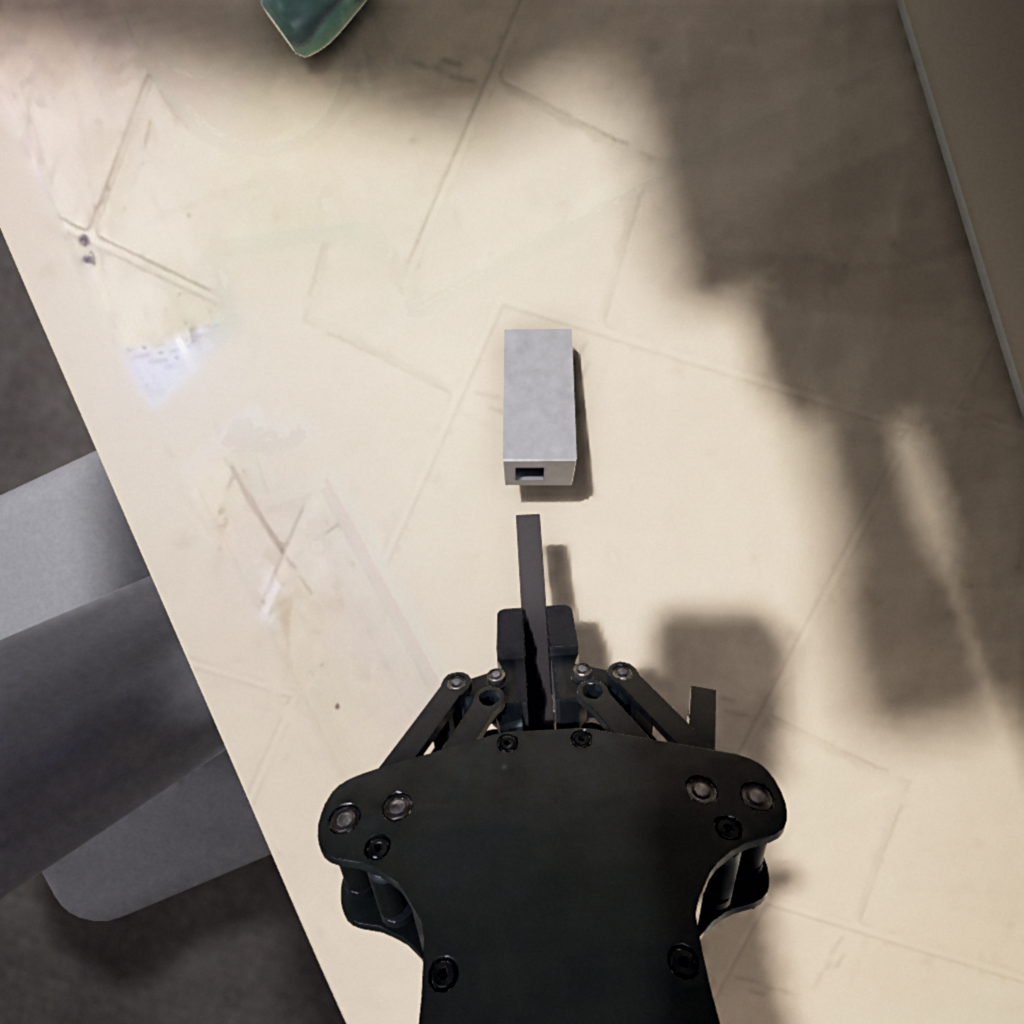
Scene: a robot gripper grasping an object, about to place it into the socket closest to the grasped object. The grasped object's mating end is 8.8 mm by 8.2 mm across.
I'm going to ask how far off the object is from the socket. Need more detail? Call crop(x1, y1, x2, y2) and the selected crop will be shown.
crop(430, 410, 640, 620)
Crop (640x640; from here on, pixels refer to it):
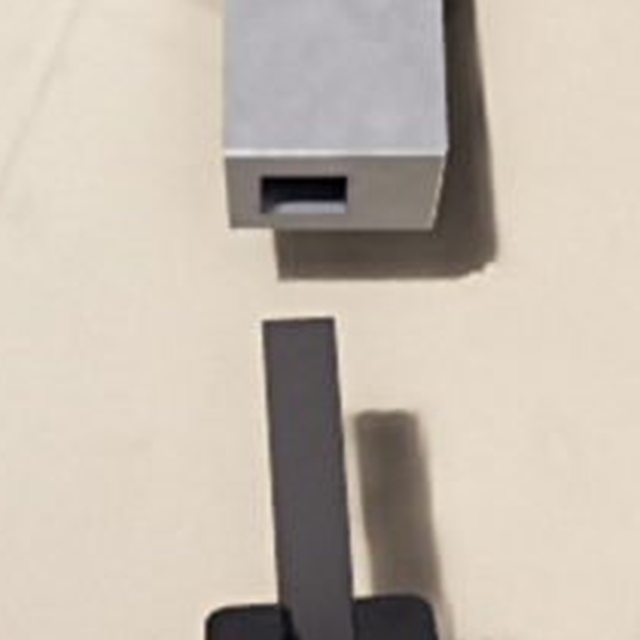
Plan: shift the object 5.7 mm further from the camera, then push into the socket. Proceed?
Not yet. Swing the object's back end 2 deg to the left and 6 deg nearer to the camera, pivoting on its leading end. Twist it 2 deg clockwise, as seen from its back end. Then make that move, and guide it straight in.
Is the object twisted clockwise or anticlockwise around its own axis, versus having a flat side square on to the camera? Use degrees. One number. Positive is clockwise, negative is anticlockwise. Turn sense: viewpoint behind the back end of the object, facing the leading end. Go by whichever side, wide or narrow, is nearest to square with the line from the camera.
-1
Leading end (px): [299, 326]
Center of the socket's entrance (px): [303, 195]
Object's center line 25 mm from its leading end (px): [311, 564]
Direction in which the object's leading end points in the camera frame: [-0.04, -0.97, 0.25]
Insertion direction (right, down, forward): [0.01, -0.94, 0.35]
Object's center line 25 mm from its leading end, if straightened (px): [300, 560]
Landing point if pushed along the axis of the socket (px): [298, 173]
